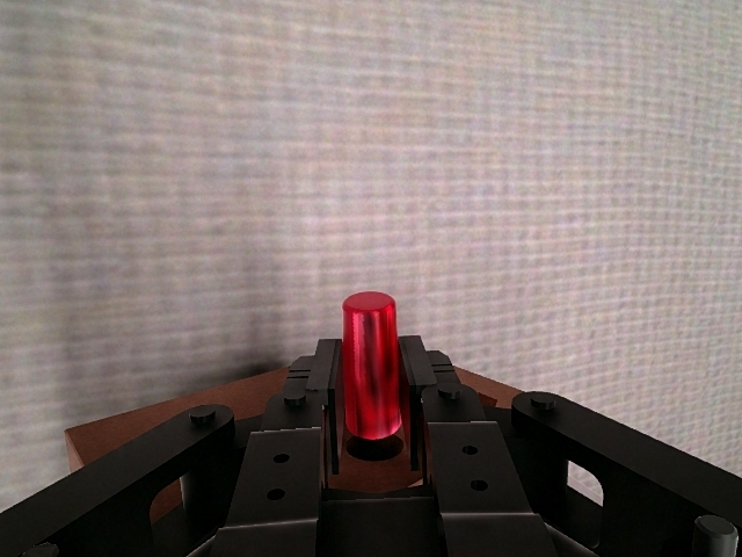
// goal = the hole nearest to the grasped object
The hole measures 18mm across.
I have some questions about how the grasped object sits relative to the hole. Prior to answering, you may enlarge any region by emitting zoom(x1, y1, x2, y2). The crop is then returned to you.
zoom(220, 230, 500, 510)
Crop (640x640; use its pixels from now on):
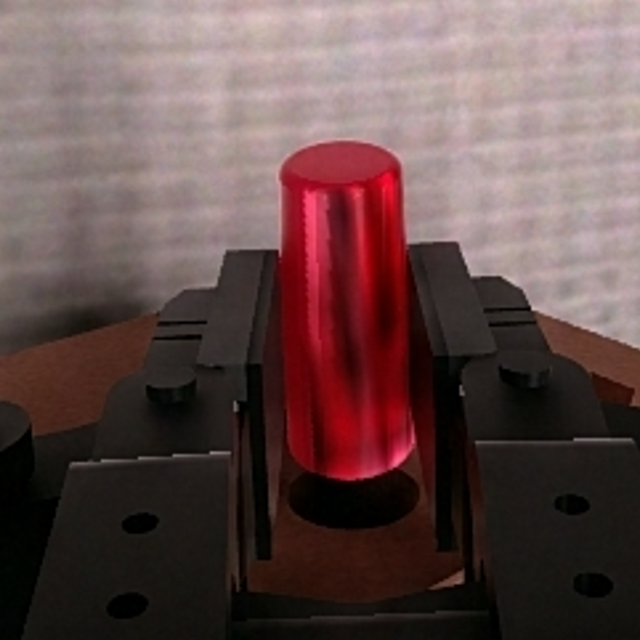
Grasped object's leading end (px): (351, 439)
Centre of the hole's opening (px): (353, 493)
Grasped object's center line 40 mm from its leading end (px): (340, 170)
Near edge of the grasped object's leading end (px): (352, 480)
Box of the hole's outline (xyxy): [286, 460, 420, 529]
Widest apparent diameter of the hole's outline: 134 px
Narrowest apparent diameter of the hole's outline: 69 px
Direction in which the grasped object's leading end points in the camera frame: [0.03, 0.93, 0.37]
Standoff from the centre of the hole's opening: 6.8 mm
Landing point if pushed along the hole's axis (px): (352, 485)

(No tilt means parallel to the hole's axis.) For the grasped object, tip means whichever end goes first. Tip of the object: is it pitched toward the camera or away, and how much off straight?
Away, 10°

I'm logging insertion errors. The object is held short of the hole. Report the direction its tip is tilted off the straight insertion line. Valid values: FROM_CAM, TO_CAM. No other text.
FROM_CAM

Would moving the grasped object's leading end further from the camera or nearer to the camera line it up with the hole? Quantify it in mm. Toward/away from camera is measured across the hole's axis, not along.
Nearer, 2.2 mm
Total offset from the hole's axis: 2.2 mm
